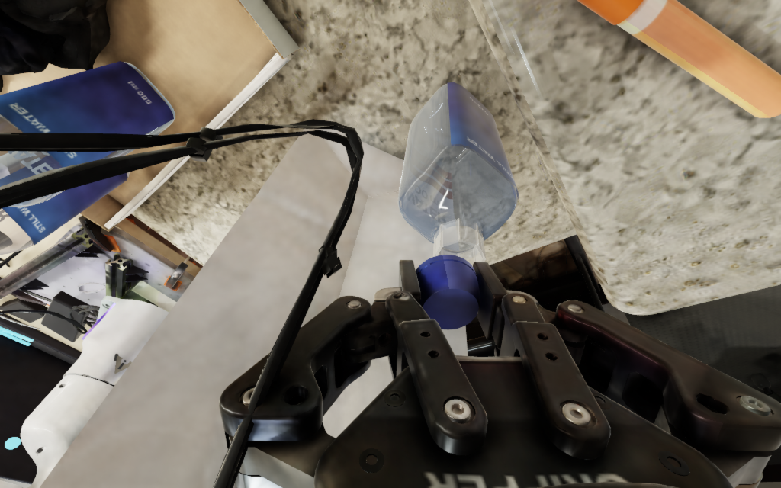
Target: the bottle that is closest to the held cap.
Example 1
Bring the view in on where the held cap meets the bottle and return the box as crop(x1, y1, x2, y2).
crop(370, 170, 530, 330)
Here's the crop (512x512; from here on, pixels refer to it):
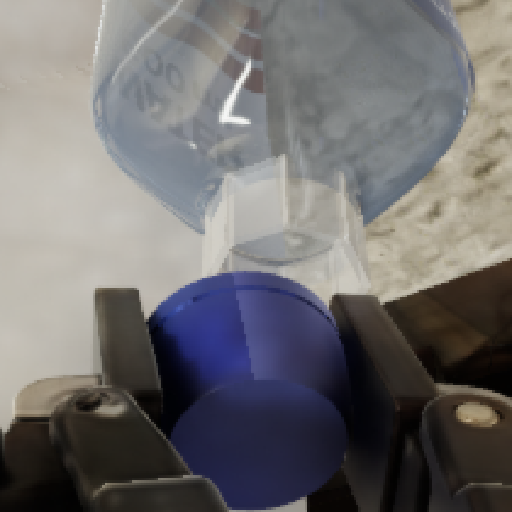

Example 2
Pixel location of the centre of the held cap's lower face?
(236, 350)

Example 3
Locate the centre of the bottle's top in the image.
(285, 285)

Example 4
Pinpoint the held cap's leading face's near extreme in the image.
(231, 267)

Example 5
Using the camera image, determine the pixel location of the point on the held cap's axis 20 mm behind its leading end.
(255, 440)

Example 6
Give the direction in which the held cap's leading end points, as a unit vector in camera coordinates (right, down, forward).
[0.00, -0.55, 0.84]

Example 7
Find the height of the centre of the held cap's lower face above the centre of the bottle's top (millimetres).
9.4 mm

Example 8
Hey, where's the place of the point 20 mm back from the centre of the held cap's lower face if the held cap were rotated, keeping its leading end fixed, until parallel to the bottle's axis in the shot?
(235, 454)

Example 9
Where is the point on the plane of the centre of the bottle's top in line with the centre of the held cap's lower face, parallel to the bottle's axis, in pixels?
(236, 307)

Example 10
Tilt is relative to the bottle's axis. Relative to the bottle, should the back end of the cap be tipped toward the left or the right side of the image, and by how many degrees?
Toward the left side, 8.2 degrees

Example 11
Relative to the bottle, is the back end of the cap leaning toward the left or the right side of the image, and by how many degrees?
Toward the right side, 8.2 degrees

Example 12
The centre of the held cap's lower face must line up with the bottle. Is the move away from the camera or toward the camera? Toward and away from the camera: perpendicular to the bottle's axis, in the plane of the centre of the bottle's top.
toward

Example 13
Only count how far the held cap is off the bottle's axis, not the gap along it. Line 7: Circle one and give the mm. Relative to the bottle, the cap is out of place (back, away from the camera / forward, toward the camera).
Back, away from the camera, 4.9 mm

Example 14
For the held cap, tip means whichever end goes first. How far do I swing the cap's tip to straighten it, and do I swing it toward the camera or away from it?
7.9°, toward the camera
